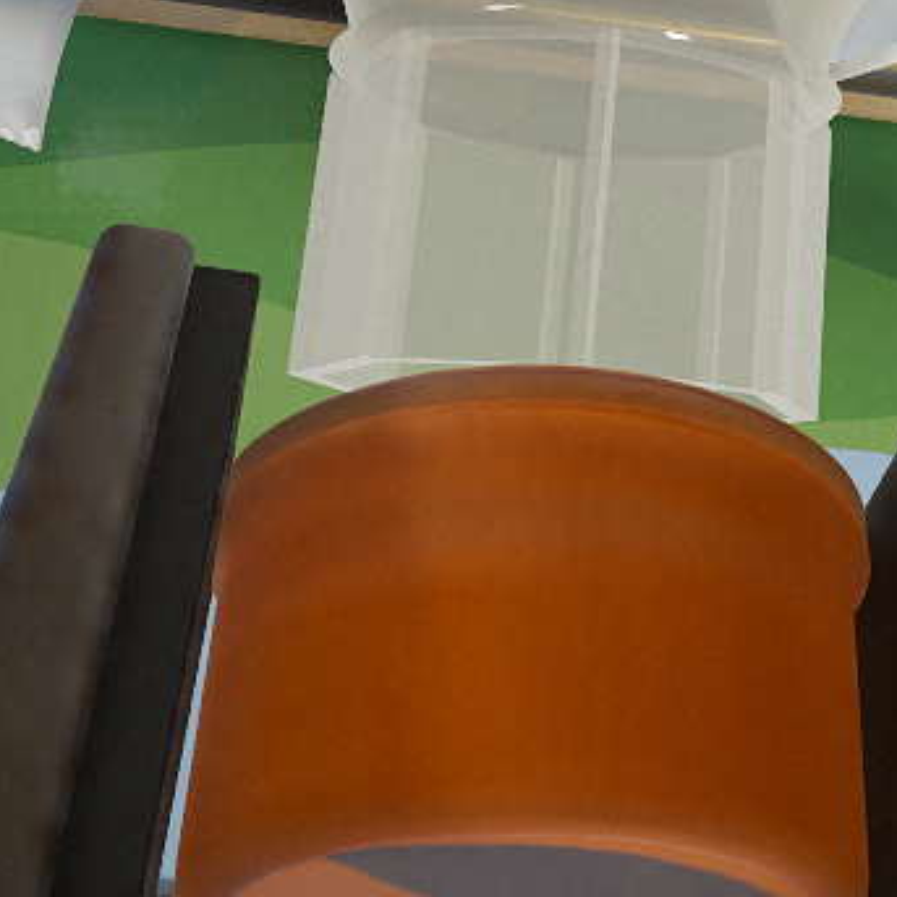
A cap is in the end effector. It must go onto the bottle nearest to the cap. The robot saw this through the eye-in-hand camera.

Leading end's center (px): [544, 528]
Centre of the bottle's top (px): [557, 399]
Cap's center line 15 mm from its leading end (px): [529, 824]
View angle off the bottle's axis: 83°
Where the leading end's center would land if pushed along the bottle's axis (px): [556, 400]
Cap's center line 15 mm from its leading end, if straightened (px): [514, 838]
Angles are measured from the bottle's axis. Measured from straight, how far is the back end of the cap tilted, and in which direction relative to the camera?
24°, toward the camera
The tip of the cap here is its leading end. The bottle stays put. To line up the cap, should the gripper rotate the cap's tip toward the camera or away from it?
Rotate the tip 24° toward the camera.
